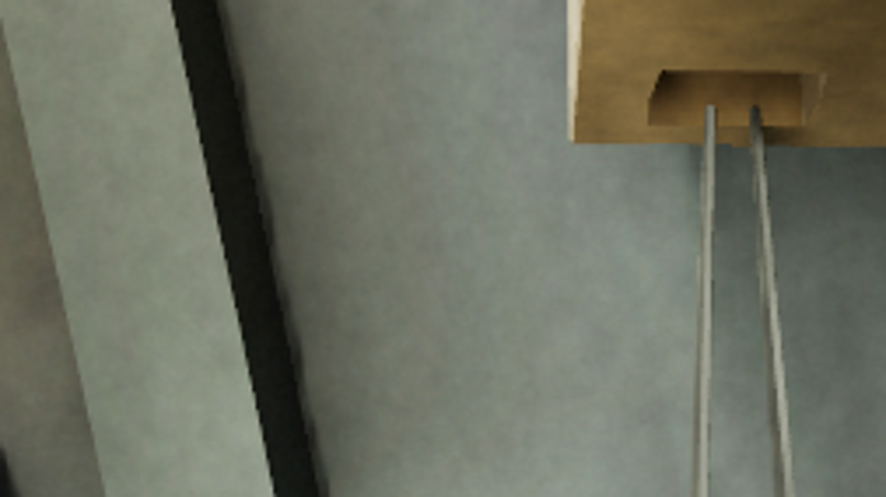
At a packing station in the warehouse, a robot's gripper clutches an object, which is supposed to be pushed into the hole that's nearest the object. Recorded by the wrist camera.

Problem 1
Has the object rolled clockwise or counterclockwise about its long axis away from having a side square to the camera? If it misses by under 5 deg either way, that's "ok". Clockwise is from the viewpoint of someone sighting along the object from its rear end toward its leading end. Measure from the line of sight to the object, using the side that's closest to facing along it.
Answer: Clockwise

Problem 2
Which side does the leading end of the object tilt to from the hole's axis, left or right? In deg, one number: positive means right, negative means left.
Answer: 1

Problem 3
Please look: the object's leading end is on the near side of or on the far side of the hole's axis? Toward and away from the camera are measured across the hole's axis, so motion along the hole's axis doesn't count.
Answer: Near side

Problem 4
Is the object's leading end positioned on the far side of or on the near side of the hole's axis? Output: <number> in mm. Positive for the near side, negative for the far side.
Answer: 1.5

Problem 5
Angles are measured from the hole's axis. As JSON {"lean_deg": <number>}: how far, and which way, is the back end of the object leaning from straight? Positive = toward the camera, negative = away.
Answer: {"lean_deg": -7}

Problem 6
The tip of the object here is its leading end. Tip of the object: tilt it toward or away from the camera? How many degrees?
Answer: Away, 7°
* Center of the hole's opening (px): (735, 99)
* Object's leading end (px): (732, 107)
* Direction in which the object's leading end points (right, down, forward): [-0.01, -0.99, 0.15]
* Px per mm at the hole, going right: 14.7
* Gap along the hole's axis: 1.1 mm
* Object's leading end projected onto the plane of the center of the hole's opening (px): (732, 91)
